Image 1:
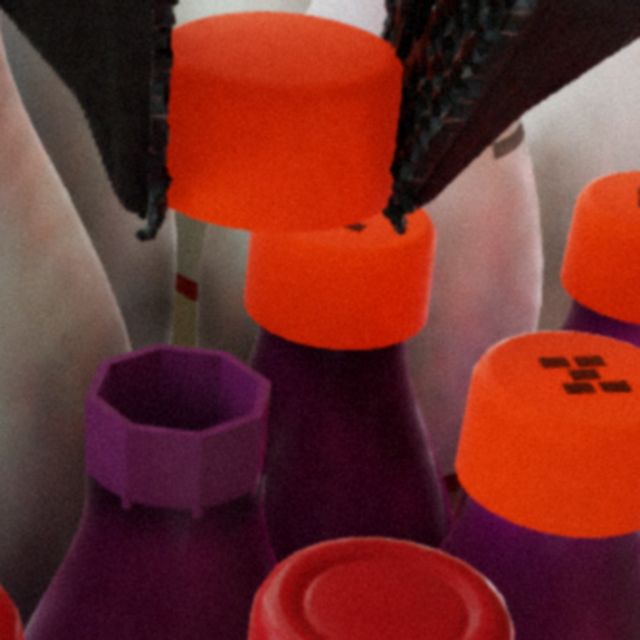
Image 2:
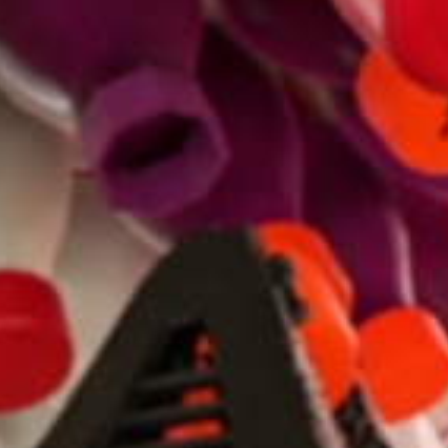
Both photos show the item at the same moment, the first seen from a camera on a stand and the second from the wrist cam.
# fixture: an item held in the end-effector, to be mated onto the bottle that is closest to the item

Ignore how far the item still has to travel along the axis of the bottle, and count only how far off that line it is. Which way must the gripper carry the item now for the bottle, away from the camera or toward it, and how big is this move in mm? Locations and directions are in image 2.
Toward the camera, 10.1 mm.
